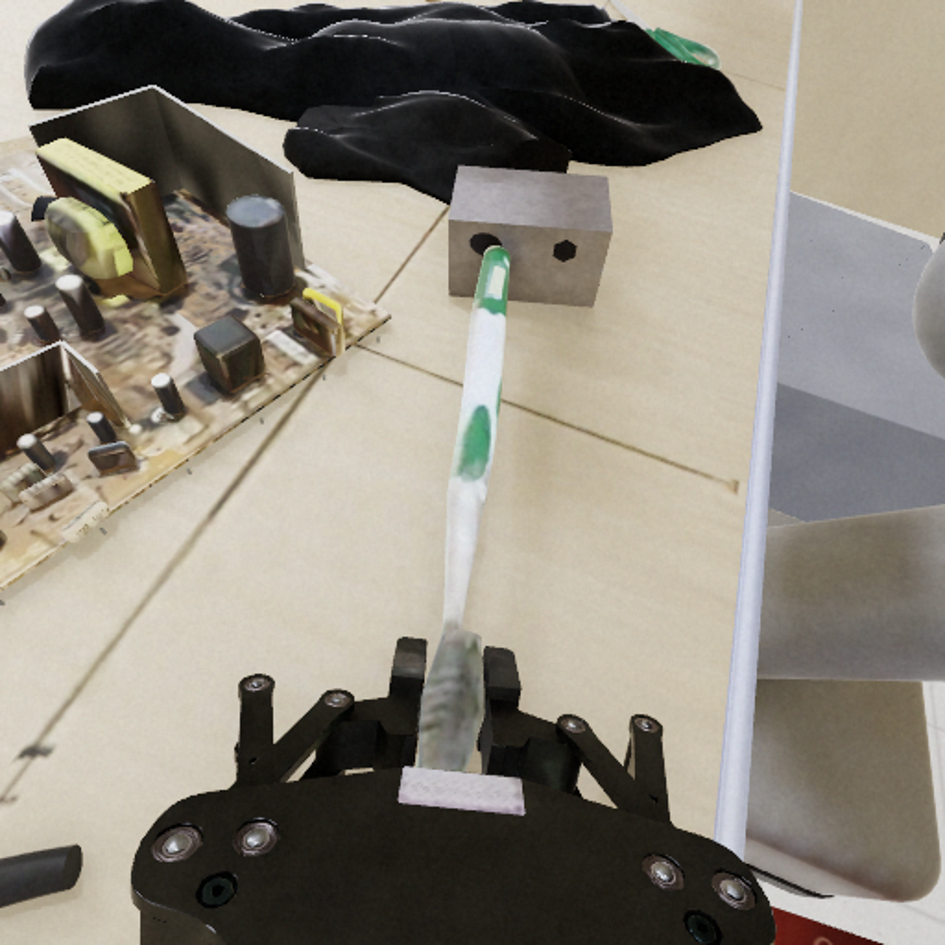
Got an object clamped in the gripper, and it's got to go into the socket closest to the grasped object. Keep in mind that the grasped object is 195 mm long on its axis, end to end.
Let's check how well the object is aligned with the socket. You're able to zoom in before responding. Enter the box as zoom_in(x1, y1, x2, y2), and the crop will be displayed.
zoom_in(400, 200, 590, 390)
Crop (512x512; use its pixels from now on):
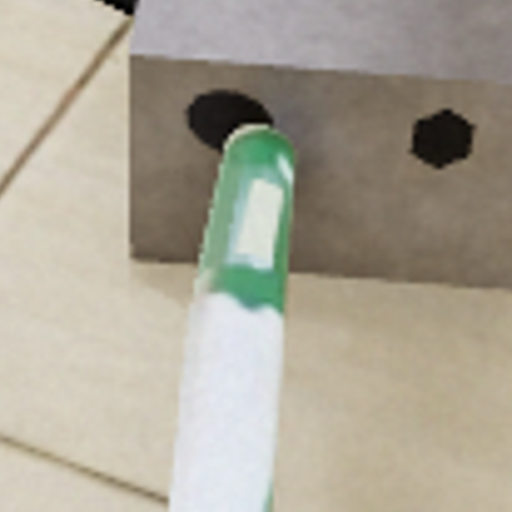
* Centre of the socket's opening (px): (230, 123)
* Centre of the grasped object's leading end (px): (261, 150)
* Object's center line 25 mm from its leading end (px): (247, 257)
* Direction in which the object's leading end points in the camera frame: [0.10, -0.83, 0.55]
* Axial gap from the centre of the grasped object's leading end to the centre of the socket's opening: 3 mm
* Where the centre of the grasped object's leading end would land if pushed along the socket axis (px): (262, 138)
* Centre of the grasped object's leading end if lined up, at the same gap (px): (228, 134)
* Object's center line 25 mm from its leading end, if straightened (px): (250, 254)
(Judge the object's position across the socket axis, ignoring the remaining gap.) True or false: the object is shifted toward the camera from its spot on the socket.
False
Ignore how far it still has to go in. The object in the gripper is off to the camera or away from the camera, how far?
Away from the camera, 2 mm.
